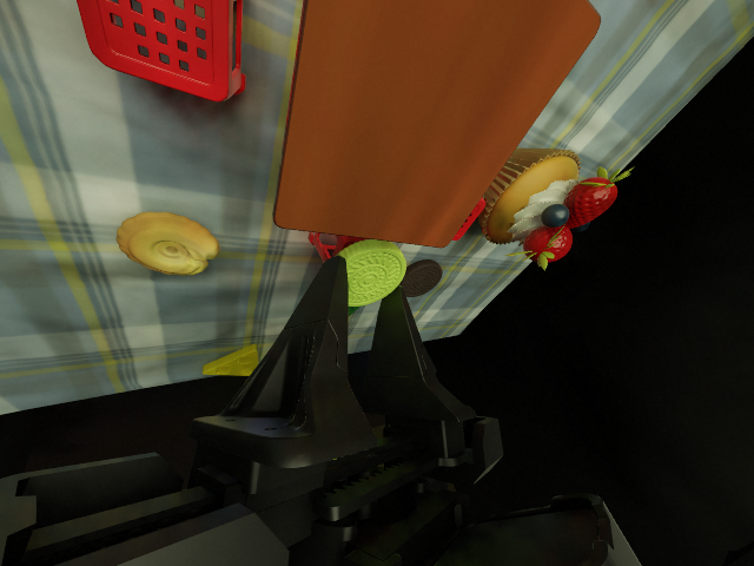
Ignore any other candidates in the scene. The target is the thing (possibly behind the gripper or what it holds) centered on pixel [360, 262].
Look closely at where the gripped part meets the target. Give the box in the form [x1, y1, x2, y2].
[310, 190, 430, 310]
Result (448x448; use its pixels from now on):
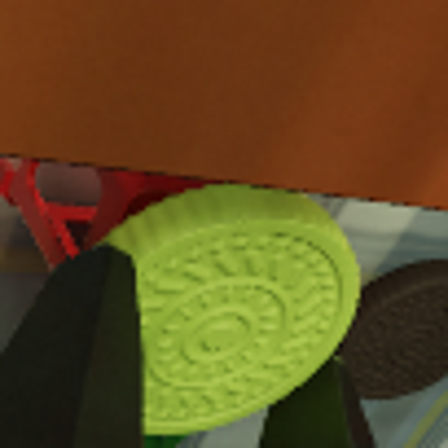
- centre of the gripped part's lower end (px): (202, 301)
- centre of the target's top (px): (189, 269)
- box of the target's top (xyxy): [74, 183, 307, 337]
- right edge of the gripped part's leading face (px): (342, 238)
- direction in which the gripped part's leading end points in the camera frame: [-0.35, -0.73, 0.59]
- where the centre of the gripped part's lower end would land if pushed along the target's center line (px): (185, 262)
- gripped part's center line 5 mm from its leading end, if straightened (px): (213, 326)

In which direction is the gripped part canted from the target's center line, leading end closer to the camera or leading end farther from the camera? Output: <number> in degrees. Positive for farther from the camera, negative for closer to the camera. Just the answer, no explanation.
-1

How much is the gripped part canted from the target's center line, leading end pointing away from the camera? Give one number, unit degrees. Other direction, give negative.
-1

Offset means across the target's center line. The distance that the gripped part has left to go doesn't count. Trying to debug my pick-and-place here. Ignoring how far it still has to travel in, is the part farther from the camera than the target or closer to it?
Closer

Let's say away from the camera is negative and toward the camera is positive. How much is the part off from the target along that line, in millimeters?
+1.8 mm
